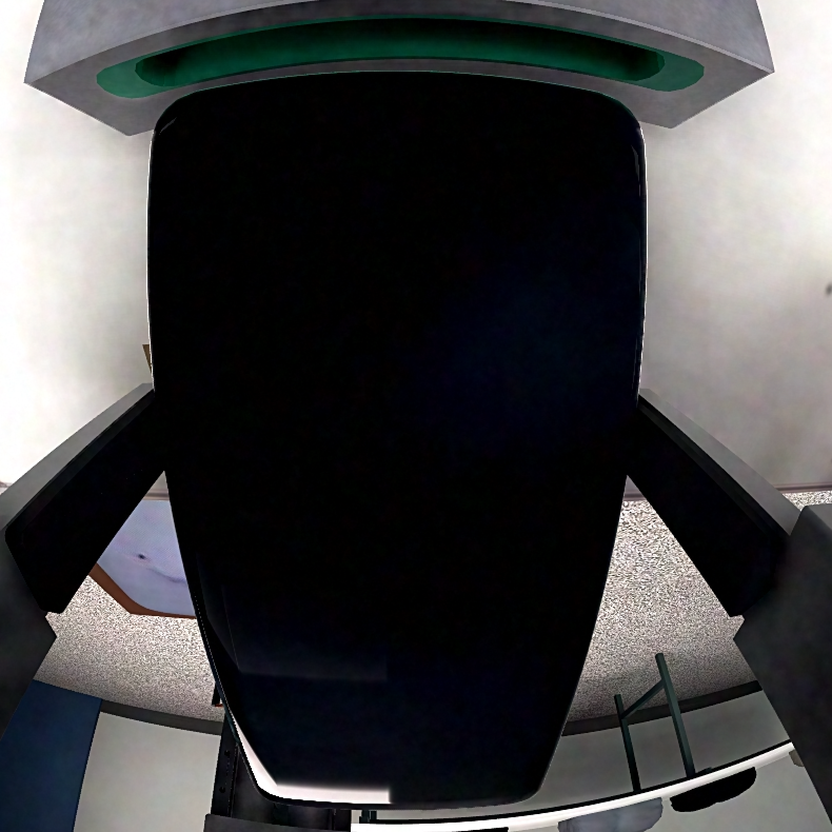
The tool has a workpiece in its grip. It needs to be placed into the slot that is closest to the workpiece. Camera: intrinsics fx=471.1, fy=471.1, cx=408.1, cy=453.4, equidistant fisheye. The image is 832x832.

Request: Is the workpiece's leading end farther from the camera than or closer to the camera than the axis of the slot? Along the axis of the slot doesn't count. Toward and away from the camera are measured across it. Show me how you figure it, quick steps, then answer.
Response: Leading end at (398, 75), slot at (399, 38)
Gap along the axis ≈ 2.8 mm
Pushed straight in, it lands at (398, 61)
Its miss has a component of 23.2 px farther from the camera
Scale that way ≈ 3.03 px/mm
Offset = 23.2 / 3.03 = 7.7 mm
So: farther

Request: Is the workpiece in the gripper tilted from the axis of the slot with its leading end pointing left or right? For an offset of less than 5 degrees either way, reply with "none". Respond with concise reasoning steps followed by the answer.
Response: Leading end at (398, 75)
50 mm back along its center line: (395, 371)
If it were straight, that would be at (401, 372)
The difference has a component of 5.7 px left
At about 6.34 px/mm, that's 5.7 / 6.34 = 0.9 mm
Its rear end leans asin(0.9 / 50) = 1° that way, so its leading end points right
So: none

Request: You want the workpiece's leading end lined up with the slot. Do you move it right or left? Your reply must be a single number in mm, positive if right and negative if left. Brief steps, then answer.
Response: Leading end at (398, 75), slot at (399, 38)
Gap along the axis ≈ 2.8 mm
Pushed straight in, it lands at (398, 61)
Its miss has a component of 1.2 px left
Scale that way ≈ 6.49 px/mm
Offset = 1.2 / 6.49 = 0.2 mm
So: 0.2

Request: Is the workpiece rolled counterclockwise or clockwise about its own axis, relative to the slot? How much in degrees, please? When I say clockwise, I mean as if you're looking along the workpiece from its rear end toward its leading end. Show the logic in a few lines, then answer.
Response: Across its leading end, its midline runs from (181, 98) to (615, 100)
Matched to the slot, that would run from (182, 99) to (616, 99)
So it's rolled about 1° clockwise
So: clockwise, 1 degree

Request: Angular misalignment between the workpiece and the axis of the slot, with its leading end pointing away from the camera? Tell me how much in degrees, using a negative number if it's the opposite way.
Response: -1
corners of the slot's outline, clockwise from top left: (123, 65), (676, 58), (644, 84), (156, 90)
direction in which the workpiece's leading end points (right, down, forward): [0.01, -0.95, -0.31]
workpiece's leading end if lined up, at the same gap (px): (399, 52)
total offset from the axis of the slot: 7.6 mm
